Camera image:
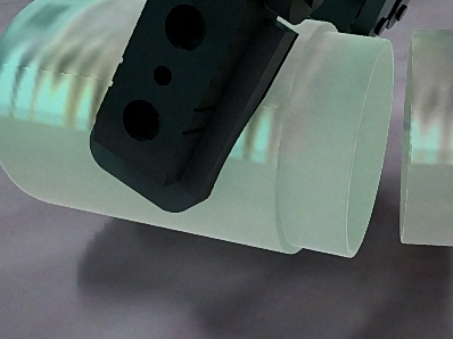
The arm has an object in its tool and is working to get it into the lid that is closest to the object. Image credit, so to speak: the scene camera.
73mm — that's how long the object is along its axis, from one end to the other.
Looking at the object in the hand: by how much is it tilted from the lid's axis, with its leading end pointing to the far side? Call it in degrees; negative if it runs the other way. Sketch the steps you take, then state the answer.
If it were straight, the object would be seen about 92° from end-on
It's seen about 98° from end-on
Its rear end leans 98 - 92 = 6° to the far side, so its leading end points to the near side
So: -6

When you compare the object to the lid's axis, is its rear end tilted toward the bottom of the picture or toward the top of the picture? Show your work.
Leading end at (372, 150)
50 mm back along its center line: (160, 114)
If it were straight, that would be at (145, 140)
The difference has a component of 27.4 px toward the top of the picture
At about 4.45 px/mm, that's 27.4 / 4.45 = 6.2 mm
Its rear end leans asin(6.2 / 50) = 7° that way, so its leading end points toward the bottom of the picture
So: up

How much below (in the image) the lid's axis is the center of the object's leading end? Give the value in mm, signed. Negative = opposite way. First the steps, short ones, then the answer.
Leading end at (372, 150), lid at (405, 137)
Gap along the axis ≈ 7.3 mm
Pushed straight in, it lands at (407, 151)
Its miss has a component of 14.0 px toward the bottom of the picture
Scale that way ≈ 4.44 px/mm
Offset = 14.0 / 4.44 = 3.2 mm
So: +3.2
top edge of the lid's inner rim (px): (410, 37)
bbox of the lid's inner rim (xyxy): [400, 36, 412, 236]
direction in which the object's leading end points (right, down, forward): [0.97, 0.18, -0.16]
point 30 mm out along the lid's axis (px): (281, 132)
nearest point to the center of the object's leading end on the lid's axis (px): (374, 136)
